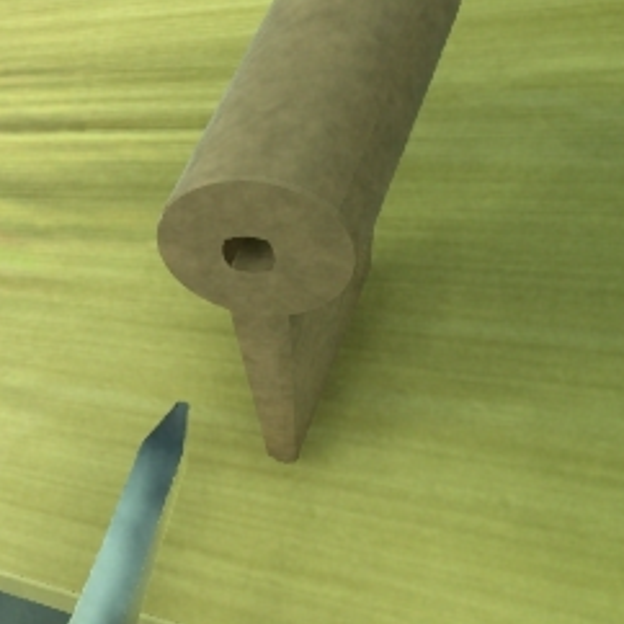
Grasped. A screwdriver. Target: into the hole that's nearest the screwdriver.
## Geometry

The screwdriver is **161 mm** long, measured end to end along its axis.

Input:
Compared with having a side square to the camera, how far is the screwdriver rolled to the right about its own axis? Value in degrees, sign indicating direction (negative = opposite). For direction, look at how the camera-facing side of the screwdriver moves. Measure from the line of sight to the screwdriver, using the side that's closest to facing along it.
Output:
-15
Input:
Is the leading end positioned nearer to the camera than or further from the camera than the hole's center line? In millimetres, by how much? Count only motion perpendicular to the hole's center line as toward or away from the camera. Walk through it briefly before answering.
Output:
Leading end at [183, 405], hole at [248, 255]
Gap along the axis ≈ 20.7 mm
Pushed straight in, it lands at [252, 254]
Its miss has a component of 1.9 px nearer to the camera
Scale that way ≈ 6.28 px/mm
Offset = 1.9 / 6.28 = 0.3 mm
Final answer: 0.3 mm nearer
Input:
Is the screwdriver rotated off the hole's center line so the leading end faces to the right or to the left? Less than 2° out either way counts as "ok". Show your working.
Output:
Leading end at [183, 405]
20 mm back along its center line: [118, 583]
If it were straight, that would be at [103, 579]
The difference has a component of 14.7 px to the right
At about 11.35 px/mm, that's 14.7 / 11.35 = 1.3 mm
Its back end leans asin(1.3 / 20) = 4° that way, so its leading end points to the left
Final answer: left
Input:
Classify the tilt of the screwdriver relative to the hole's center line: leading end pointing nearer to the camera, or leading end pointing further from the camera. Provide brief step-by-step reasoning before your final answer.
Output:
Leading end at [183, 405]
20 mm back along its center line: [118, 583]
If it were straight, that would be at [103, 579]
The difference has a component of 2.4 px nearer to the camera
At about 2.25 px/mm, that's 2.4 / 2.25 = 1.1 mm
Its back end leans asin(1.1 / 20) = 3° that way, so its leading end points further from the camera
Final answer: further
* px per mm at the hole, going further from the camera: 6.3
